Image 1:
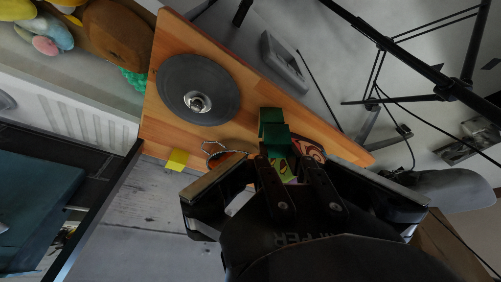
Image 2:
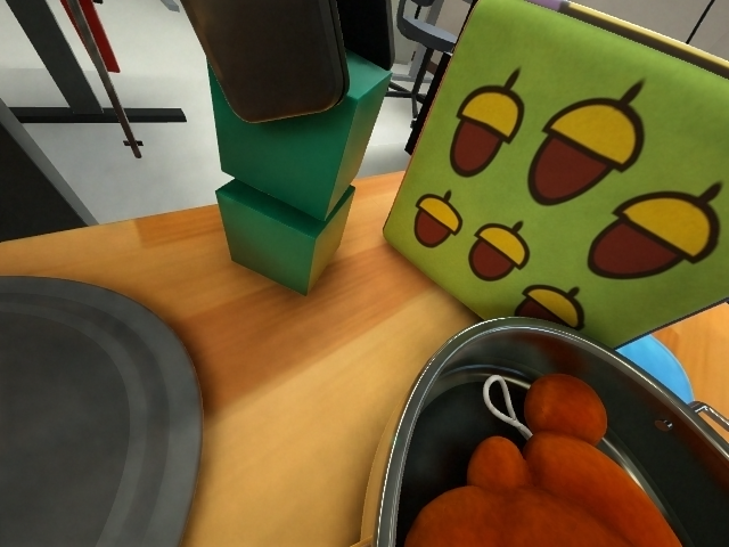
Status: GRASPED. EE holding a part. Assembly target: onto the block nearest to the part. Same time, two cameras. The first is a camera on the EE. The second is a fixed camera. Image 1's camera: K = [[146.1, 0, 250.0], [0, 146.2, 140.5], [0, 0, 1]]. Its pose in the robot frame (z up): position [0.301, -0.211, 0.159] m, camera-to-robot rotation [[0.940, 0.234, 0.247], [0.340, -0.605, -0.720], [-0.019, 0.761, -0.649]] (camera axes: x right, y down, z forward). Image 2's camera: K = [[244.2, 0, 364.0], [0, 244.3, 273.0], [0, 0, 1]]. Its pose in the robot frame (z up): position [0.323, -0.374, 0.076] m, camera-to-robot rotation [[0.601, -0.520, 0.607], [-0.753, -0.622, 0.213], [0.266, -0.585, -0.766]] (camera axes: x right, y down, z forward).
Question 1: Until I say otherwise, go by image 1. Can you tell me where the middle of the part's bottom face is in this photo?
[274, 131]
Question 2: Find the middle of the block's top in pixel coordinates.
[270, 130]
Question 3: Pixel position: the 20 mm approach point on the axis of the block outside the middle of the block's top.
[272, 142]
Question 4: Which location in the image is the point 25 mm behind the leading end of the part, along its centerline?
[276, 148]
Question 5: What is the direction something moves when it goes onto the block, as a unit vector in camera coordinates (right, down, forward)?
[0.02, -0.76, 0.65]
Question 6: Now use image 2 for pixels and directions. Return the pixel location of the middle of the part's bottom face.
[299, 172]
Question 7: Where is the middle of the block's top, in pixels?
[294, 188]
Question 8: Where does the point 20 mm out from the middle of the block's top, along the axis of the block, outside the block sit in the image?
[298, 115]
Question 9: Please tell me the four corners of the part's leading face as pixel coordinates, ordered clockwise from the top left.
[220, 171], [279, 133], [357, 173], [323, 222]
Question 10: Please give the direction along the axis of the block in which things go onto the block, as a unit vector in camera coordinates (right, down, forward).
[-0.27, 0.59, 0.77]
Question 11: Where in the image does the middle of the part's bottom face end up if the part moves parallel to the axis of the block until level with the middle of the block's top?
[298, 180]
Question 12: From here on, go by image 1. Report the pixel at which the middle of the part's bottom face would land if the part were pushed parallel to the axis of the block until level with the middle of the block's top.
[274, 130]
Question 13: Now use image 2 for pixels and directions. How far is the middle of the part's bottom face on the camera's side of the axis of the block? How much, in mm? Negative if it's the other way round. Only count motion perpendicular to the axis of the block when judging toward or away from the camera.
-4.2
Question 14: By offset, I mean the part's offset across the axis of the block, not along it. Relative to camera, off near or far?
Far
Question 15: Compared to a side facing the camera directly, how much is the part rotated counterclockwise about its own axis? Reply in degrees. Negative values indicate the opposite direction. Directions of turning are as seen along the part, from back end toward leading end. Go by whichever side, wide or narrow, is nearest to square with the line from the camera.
-22
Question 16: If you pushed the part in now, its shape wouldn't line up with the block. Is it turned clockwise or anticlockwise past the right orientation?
It's turned anticlockwise past it.
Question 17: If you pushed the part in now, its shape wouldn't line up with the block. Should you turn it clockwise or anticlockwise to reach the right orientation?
Turn it clockwise.
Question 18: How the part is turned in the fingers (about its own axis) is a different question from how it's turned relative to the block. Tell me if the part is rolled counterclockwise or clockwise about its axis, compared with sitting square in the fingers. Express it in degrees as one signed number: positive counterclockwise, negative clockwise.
2
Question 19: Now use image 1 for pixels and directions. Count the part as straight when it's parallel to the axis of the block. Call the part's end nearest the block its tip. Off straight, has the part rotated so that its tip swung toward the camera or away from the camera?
Toward the camera
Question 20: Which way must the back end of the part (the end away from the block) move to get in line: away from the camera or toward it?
Toward it
